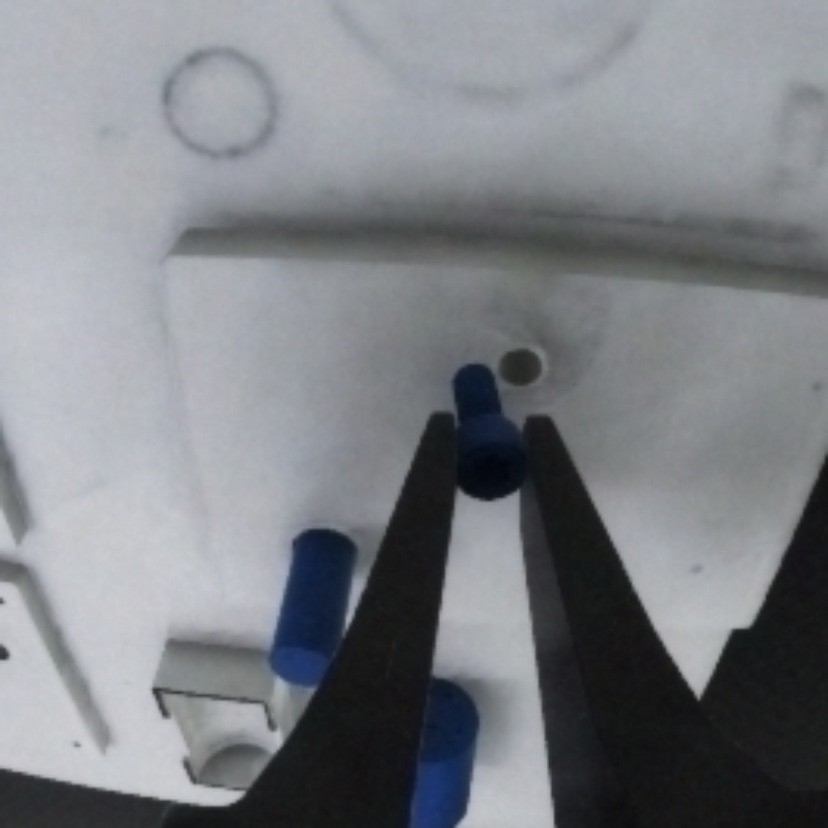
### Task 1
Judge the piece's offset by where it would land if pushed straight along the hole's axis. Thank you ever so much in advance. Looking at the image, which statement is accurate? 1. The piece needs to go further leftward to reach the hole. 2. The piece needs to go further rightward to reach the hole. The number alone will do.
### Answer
2

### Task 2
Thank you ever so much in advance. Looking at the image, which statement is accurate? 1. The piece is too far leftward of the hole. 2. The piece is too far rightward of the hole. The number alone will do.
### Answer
1

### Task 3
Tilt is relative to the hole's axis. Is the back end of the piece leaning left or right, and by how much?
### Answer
Right, 7°

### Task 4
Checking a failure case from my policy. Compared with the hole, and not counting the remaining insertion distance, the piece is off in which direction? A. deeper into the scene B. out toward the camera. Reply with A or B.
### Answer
B
